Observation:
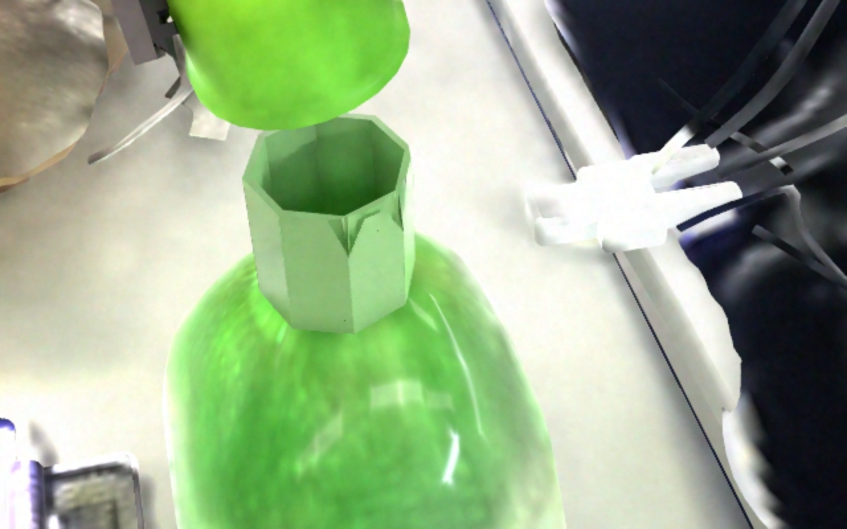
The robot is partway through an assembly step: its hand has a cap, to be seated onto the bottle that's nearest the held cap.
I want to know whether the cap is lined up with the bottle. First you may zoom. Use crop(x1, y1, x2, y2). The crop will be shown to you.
crop(180, 0, 520, 340)
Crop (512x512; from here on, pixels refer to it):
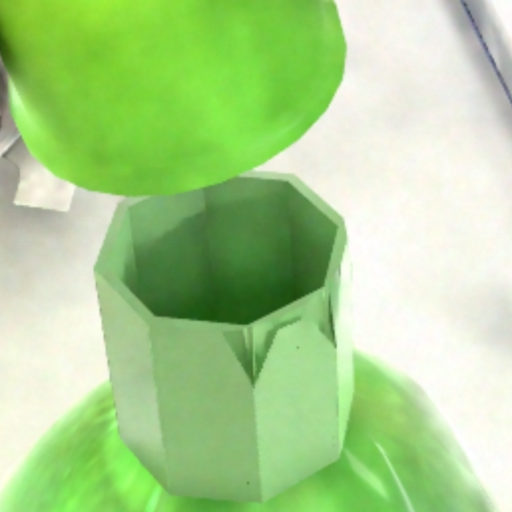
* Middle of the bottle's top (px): (223, 245)
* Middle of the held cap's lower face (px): (180, 78)
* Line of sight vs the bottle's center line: 49°
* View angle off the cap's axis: 50°
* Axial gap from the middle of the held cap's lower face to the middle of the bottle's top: 25.1 mm
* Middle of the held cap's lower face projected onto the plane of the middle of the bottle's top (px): (199, 251)
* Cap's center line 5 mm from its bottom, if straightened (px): (176, 40)
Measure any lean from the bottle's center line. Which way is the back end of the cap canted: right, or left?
It's canted left.
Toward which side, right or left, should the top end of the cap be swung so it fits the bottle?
right
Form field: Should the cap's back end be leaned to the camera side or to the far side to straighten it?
The back end should be leaned 4° to the far side.
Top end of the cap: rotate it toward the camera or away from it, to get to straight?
Away
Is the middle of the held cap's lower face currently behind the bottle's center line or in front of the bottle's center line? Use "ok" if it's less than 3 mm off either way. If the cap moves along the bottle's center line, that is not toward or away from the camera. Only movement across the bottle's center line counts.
ok
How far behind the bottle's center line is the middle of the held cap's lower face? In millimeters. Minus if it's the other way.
-0.7
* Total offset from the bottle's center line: 2.9 mm
